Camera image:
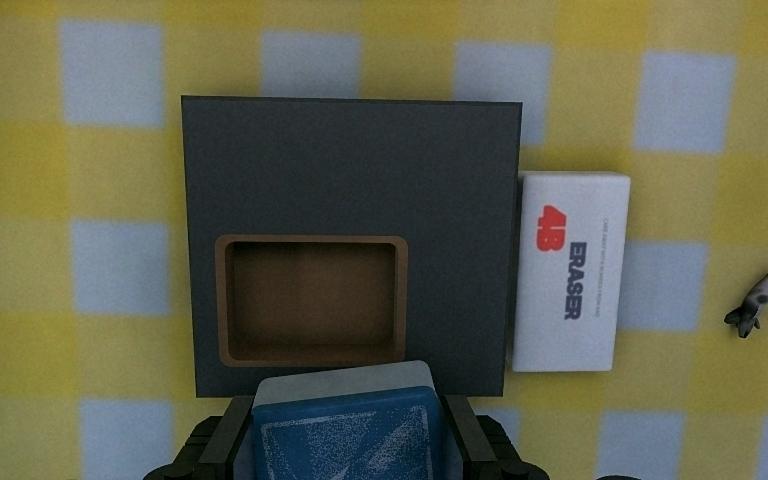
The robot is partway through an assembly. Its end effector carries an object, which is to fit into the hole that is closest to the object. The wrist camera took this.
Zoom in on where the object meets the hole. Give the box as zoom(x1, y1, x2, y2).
zoom(80, 50, 510, 480)
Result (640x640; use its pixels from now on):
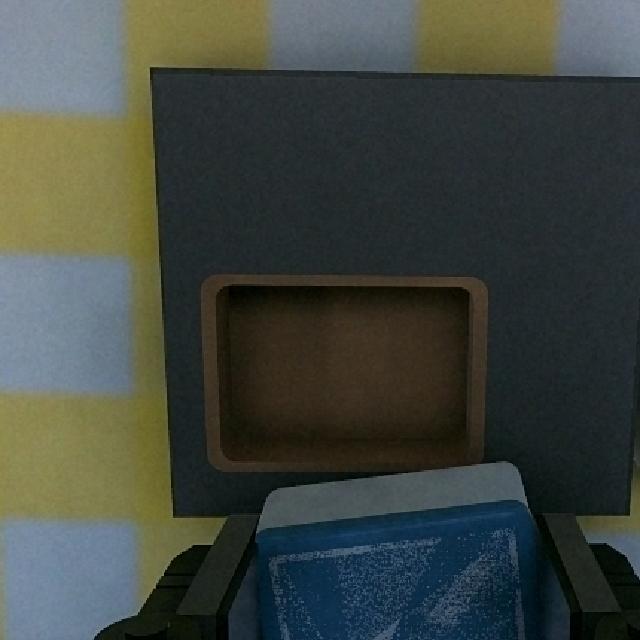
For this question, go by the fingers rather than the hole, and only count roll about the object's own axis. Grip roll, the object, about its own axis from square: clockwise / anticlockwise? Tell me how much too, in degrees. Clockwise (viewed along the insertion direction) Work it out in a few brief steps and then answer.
Across its leading end, its midline runs from (281, 565) to (523, 536)
Square in the fingers, that would run from (279, 551) to (523, 550)
So it's rolled about 7° anticlockwise
Final answer: anticlockwise, 7°
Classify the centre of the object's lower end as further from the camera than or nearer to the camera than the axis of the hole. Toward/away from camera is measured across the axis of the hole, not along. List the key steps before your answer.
Leading end at (402, 551), hole at (345, 376)
Gap along the axis ≈ 6.1 mm
Pushed straight in, it lands at (402, 533)
Its miss has a component of 152.9 px further from the camera
Scale that way ≈ 5.35 px/mm
Offset = 152.9 / 5.35 = 28.6 mm
Final answer: further
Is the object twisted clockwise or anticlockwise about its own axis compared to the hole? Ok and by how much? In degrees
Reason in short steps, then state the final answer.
Across its leading end, its midline runs from (281, 565) to (523, 536)
Matched to the hole, that would run from (279, 551) to (523, 550)
So it's rolled about 7° anticlockwise
Final answer: anticlockwise, 7°
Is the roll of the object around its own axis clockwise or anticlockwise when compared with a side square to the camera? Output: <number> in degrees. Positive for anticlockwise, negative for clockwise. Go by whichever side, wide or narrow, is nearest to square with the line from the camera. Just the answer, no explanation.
8
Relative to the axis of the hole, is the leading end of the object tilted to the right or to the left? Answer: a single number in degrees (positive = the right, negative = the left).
0
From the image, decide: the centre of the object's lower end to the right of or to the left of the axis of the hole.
right
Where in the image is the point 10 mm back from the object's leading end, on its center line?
(402, 583)
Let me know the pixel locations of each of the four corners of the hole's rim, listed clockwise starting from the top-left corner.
(214, 284), (474, 287), (470, 462), (221, 462)
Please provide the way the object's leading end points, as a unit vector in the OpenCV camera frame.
[-0.04, -0.25, 0.97]
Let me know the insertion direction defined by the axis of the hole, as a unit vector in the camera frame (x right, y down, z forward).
[-0.05, -0.22, 0.97]
